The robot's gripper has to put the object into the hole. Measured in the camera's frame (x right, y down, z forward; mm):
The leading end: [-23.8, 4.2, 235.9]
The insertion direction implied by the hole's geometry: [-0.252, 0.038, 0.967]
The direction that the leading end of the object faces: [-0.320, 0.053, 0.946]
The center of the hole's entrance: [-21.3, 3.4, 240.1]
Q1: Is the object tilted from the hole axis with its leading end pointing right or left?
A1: Left
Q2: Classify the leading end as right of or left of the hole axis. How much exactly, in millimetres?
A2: Left, 3.4 mm
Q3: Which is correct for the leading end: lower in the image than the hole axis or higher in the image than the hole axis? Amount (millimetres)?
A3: Lower, 1.0 mm
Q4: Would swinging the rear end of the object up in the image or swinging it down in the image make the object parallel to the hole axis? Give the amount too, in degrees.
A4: Down, 1 degree
